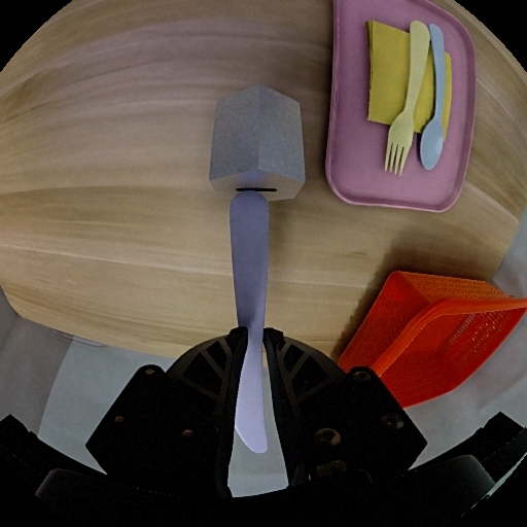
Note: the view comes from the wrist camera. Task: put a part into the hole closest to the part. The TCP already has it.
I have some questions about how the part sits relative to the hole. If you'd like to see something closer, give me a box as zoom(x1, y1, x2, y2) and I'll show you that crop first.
zoom(140, 150, 350, 360)
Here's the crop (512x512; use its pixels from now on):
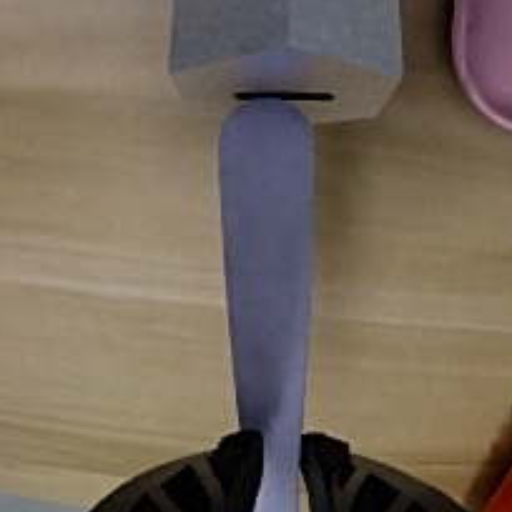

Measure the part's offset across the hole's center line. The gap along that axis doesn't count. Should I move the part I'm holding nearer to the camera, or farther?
I should move it farther.

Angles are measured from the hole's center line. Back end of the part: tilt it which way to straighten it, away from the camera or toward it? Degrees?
Toward the camera, 4°

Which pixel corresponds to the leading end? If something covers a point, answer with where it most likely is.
(267, 98)

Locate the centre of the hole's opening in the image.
(284, 95)

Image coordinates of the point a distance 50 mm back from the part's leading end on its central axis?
(264, 337)

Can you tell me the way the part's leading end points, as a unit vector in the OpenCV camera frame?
[0.01, -1.00, -0.06]

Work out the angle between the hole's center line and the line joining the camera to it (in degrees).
70 deg

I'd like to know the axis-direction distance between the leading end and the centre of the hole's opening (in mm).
2 mm

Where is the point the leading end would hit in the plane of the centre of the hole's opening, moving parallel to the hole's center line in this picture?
(268, 90)

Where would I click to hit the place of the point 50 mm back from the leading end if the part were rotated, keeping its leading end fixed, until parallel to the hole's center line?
(266, 340)
